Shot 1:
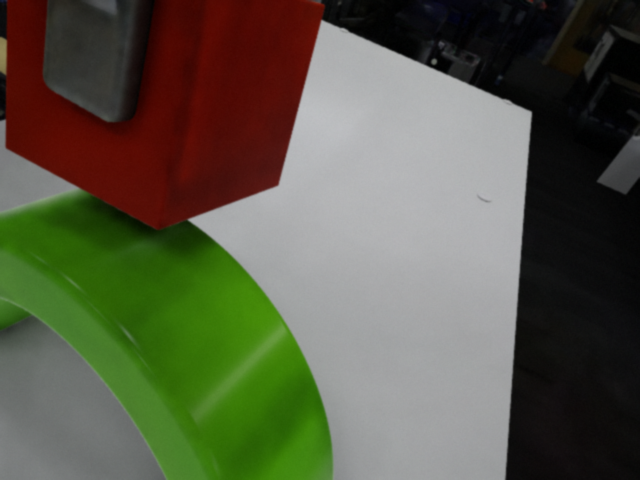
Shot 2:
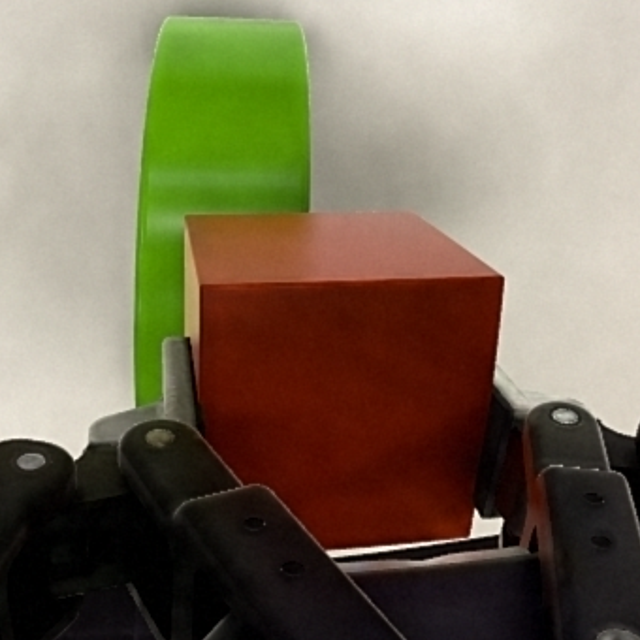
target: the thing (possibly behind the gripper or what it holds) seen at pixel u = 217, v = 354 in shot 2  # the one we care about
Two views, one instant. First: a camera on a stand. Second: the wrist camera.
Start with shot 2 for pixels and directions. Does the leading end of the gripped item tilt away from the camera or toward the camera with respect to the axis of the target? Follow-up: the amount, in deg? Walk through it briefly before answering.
Leading end at [298, 323]
50 mm back along its center line: [347, 420]
If it were straight, that would be at [310, 451]
The difference has a component of 27.8 px toward the camera
At about 4.91 px/mm, that's 27.8 / 4.91 = 5.7 mm
Its tail end leans asin(5.7 / 50) = 7° that way, so its leading end points away from the camera
Answer: 7 degrees away

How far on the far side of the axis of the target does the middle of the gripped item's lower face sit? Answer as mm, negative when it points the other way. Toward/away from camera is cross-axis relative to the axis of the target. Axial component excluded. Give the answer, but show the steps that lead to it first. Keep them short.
Shot 2: leading end at [298, 323], target at [217, 354]
Shot 1: leading end at [154, 169], target at [134, 246]
Let g be the gap along the axis, d the offset away from shot 2's camera, and s the offset to the right in shot 2
s ≈ 18.7 mm
In shot 2 it looks -8.4 mm out along the axis: 0.47 g + 0.88 d - 0.09 s = -8.4
In shot 1 it looks 21.5 mm out along the axis: 0.77 g - 0.41 d + 0.49 s = 21.5
Solving: g = 9.3 mm, d = -12.6 mm
Answer: -12.6

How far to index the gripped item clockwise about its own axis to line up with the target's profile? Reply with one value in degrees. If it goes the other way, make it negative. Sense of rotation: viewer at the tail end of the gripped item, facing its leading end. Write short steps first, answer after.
Across its leading end, its midline runs from [184, 326] to [406, 319]
Matched to the target, that would run from [184, 323] to [406, 322]
So it's rolled about 2° counterclockwise
Answer: +2

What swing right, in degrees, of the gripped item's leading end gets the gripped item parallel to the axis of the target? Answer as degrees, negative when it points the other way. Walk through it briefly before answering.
Leading end at [298, 323]
50 mm back along its center line: [347, 420]
If it were straight, that would be at [310, 451]
The difference has a component of 35.7 px right
At about 5.86 px/mm, that's 35.7 / 5.86 = 6.1 mm
Its tail end leans asin(6.1 / 50) = 7° that way, so its leading end points left
Answer: +7

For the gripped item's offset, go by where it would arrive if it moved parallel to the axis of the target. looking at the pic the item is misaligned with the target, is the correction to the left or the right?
to the left

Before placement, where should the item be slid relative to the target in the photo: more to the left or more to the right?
It should be slid more to the left.
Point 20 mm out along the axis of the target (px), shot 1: [144, 178]
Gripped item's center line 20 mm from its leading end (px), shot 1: [164, 97]
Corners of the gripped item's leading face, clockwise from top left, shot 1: [3, 148], [151, 128], [279, 186], [158, 231]
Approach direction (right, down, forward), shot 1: [-0.30, 0.78, 0.55]
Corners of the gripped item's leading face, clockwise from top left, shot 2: [183, 214], [413, 210], [398, 419], [185, 429]
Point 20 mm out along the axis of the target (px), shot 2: [213, 397]
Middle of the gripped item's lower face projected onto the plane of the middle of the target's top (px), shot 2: [296, 305]
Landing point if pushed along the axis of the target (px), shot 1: [150, 197]
